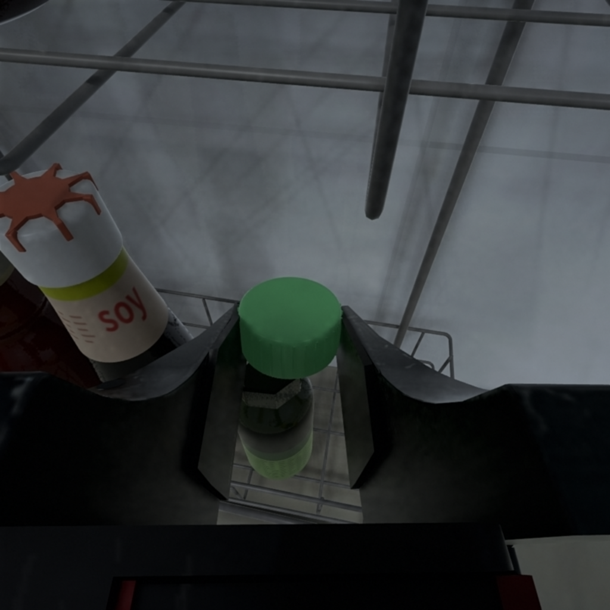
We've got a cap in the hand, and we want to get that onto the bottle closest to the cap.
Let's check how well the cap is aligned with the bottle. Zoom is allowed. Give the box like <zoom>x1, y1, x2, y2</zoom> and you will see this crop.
<zoom>160, 210, 370, 420</zoom>
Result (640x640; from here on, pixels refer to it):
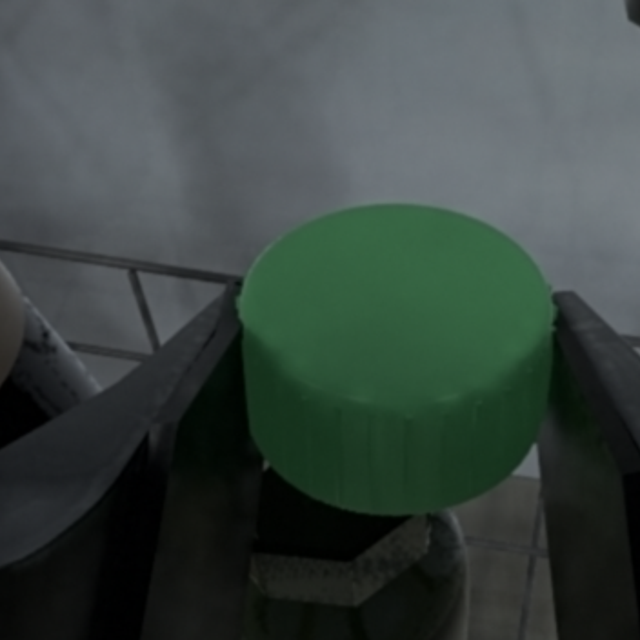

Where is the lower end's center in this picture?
(395, 400)

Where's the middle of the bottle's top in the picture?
(322, 452)

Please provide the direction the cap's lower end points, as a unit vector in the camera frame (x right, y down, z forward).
[-0.03, 0.77, 0.64]

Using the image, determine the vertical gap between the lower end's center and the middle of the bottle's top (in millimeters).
9.8 mm

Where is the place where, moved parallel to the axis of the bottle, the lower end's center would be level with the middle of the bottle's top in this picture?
(398, 438)

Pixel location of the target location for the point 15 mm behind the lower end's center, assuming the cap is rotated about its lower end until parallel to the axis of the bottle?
(391, 331)

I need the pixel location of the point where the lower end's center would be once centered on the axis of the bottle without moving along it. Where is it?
(315, 413)

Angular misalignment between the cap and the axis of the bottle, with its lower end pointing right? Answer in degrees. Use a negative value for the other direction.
-4

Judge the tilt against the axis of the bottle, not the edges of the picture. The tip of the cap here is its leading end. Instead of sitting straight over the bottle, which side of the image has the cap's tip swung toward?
Left

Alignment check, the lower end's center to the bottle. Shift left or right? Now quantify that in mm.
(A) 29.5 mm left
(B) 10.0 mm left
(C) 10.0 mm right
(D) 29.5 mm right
B

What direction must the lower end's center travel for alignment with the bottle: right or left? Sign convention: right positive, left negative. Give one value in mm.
-10.0

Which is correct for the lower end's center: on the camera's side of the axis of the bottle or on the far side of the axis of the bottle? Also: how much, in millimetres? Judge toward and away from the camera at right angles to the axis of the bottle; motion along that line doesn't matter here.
far side, 0.4 mm

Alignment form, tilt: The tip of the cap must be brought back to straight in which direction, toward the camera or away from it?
The tip must be brought back 13° away from the camera.

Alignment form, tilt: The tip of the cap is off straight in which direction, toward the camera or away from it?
The tip is off straight by 13° toward the camera.
